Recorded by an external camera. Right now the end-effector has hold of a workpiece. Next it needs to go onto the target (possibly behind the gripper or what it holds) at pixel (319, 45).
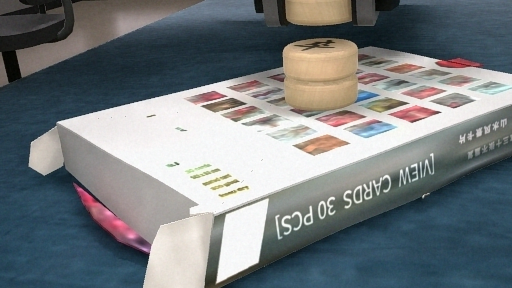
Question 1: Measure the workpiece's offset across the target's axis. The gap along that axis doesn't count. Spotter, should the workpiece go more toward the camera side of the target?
Yes
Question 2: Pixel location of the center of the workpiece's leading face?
(322, 19)
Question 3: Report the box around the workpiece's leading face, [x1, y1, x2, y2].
[286, 12, 360, 26]
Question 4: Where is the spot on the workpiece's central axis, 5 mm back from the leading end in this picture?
(322, 4)
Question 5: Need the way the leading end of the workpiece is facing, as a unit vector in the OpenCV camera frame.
[0.07, 0.92, 0.38]
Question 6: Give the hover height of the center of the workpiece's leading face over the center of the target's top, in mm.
7.7 mm
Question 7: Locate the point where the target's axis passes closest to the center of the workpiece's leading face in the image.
(319, 22)
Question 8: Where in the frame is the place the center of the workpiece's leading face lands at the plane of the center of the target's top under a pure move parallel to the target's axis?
(323, 41)
